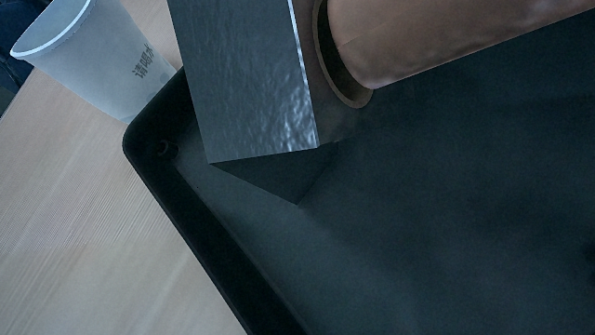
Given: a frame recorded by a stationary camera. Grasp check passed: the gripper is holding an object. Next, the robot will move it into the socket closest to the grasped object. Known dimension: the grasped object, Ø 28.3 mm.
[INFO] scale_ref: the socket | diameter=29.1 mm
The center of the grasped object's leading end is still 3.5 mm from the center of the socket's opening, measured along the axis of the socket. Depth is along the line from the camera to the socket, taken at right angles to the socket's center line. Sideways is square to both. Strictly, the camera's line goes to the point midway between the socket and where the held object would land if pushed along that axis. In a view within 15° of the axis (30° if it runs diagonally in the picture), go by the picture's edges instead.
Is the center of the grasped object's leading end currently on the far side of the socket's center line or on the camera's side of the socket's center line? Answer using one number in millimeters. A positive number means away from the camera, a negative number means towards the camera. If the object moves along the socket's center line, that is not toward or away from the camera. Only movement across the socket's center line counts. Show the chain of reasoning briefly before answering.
Leading end at (356, 38), socket at (348, 49)
Gap along the axis ≈ 3.5 mm
Pushed straight in, it lands at (345, 43)
Its miss has a component of 1.6 px towards the camera
Scale that way ≈ 1.68 px/mm
Offset = 1.6 / 1.68 = 1.0 mm
Answer: -1.0
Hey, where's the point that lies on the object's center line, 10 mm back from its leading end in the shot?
(392, 19)
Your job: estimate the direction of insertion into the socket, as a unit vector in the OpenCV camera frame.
[-0.75, 0.07, 0.66]
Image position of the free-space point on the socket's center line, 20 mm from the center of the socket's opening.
(423, 19)
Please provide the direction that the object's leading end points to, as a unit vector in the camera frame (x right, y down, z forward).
[-0.73, 0.15, 0.66]
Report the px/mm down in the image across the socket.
3.8
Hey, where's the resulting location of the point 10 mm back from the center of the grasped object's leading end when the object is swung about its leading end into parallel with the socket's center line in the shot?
(393, 23)
